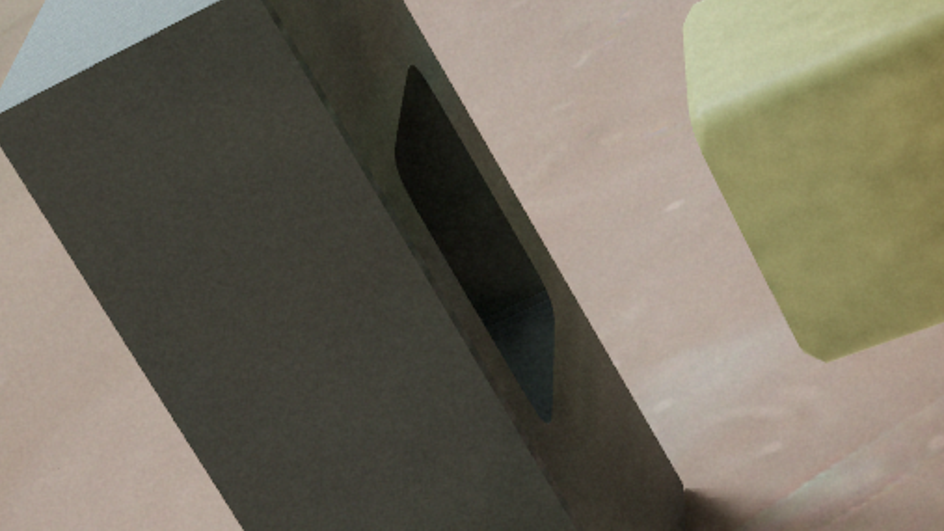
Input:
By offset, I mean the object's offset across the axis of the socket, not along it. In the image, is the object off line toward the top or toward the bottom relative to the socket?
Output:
Toward the bottom
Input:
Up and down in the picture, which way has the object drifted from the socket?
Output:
Down
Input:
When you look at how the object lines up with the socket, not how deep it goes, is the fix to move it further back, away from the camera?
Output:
No
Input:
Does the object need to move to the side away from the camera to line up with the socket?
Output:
No
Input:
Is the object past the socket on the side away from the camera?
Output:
Yes
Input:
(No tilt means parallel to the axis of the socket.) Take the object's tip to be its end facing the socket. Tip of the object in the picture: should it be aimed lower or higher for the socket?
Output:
lower
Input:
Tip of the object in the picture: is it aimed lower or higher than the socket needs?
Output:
higher
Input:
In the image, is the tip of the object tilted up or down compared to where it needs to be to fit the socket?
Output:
up
